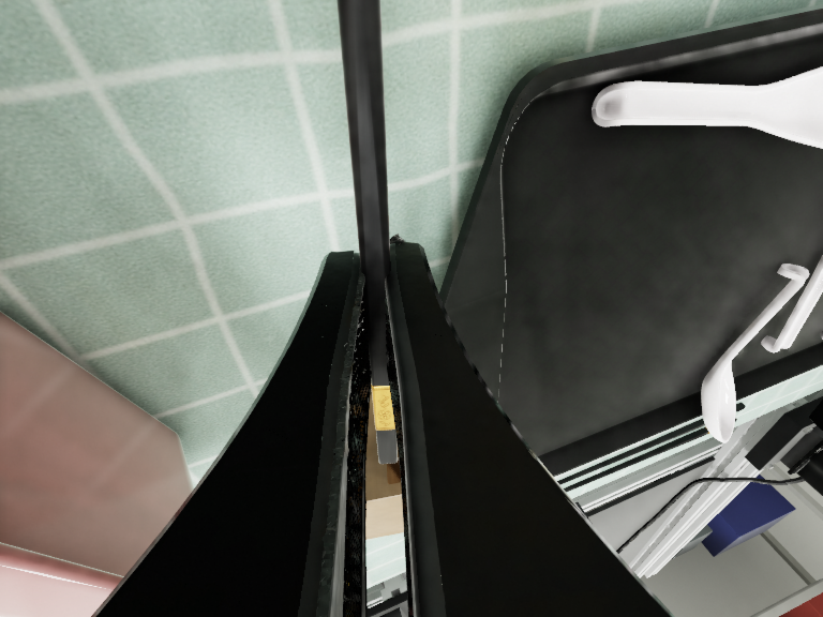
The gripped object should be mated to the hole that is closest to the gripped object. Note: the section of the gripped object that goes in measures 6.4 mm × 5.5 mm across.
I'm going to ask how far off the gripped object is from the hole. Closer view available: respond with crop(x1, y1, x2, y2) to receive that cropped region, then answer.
crop(320, 370, 440, 490)
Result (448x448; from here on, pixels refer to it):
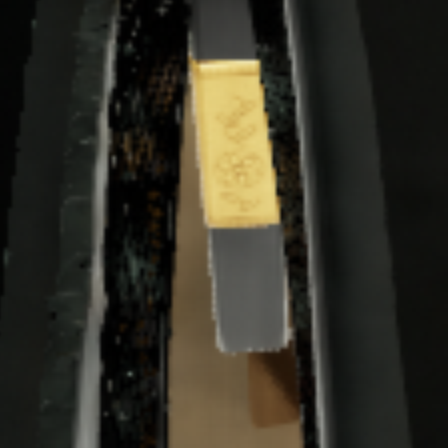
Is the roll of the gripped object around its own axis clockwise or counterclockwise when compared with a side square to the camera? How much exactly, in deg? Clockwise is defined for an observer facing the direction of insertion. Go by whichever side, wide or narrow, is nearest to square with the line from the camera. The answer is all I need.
Clockwise, 1°
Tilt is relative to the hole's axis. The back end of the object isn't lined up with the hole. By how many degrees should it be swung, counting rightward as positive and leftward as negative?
-15°
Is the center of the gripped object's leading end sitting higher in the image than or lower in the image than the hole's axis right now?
Higher
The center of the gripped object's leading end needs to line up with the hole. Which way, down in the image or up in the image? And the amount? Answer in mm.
Down, 0.7 mm
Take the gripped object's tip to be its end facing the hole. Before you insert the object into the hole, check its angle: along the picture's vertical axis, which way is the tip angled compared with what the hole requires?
Down
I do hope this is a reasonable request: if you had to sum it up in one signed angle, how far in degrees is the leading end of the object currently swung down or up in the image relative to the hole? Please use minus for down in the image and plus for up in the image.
-4°
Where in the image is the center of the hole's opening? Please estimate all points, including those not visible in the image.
[287, 376]
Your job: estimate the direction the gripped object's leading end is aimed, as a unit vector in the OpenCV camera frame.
[-0.01, 0.76, 0.65]
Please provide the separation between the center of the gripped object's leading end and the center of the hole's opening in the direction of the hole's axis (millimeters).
9.9 mm
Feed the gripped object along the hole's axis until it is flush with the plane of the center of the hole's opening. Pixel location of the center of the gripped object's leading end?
[287, 367]
